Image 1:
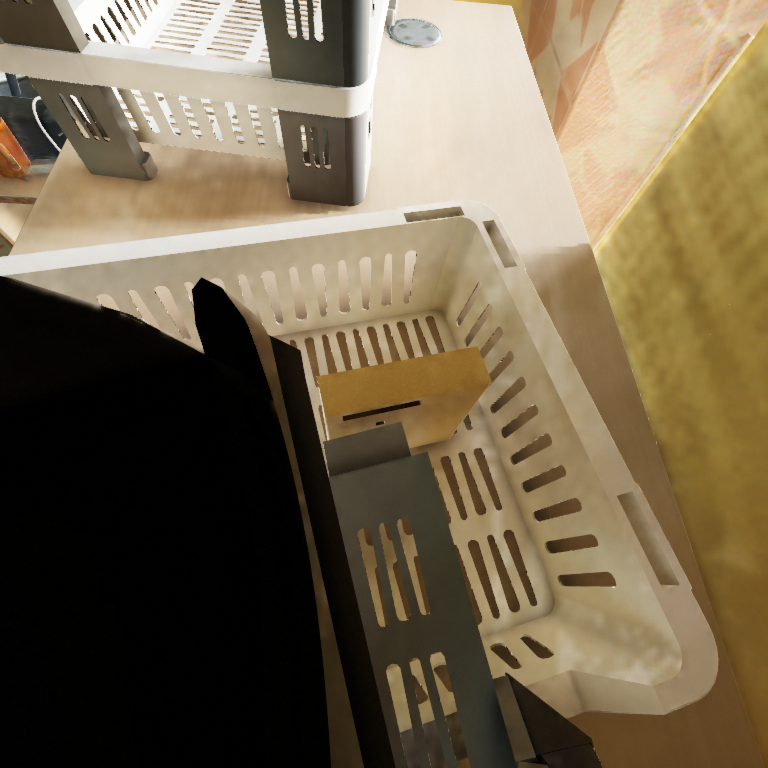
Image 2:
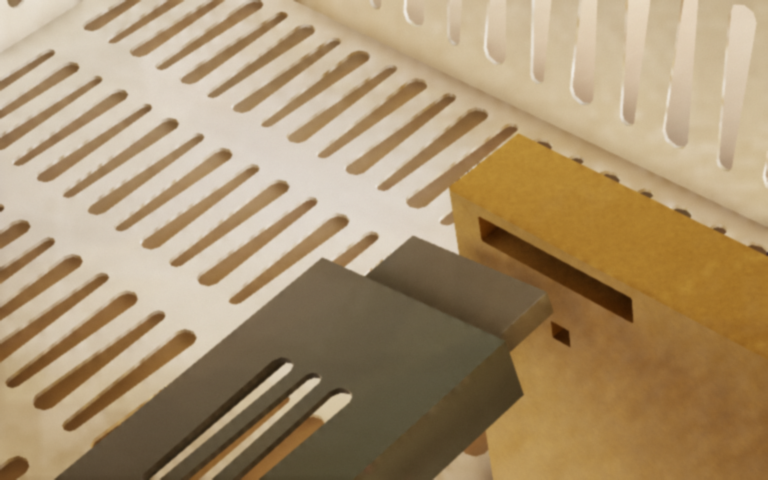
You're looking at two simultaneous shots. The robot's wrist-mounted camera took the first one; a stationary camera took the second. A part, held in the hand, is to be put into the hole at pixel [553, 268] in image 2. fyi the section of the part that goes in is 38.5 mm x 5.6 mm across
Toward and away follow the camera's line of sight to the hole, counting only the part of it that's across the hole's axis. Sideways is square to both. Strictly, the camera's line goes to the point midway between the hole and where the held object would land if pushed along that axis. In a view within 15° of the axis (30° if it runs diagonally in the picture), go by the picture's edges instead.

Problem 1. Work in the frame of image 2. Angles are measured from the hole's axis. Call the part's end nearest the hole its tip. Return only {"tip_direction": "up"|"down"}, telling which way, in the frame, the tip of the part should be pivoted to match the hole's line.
{"tip_direction": "down"}
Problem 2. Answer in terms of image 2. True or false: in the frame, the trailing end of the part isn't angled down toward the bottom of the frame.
False
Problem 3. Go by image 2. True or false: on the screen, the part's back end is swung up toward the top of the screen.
False
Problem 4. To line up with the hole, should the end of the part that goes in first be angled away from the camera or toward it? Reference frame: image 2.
away
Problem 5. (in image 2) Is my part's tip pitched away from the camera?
No.
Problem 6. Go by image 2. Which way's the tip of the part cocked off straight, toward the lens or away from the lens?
Toward
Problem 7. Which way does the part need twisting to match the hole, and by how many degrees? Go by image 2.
Clockwise, 9°
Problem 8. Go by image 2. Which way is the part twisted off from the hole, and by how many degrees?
Counterclockwise, 9°
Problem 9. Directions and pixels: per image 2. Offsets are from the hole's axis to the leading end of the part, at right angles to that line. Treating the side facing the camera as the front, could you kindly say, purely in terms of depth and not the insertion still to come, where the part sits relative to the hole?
Behind it
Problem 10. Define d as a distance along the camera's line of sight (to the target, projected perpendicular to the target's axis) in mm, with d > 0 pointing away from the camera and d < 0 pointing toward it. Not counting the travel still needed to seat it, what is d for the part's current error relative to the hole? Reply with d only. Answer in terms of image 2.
8
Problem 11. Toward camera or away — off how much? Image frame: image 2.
8 mm away from the camera.
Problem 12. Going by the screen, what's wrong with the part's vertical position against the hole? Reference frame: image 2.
It's high
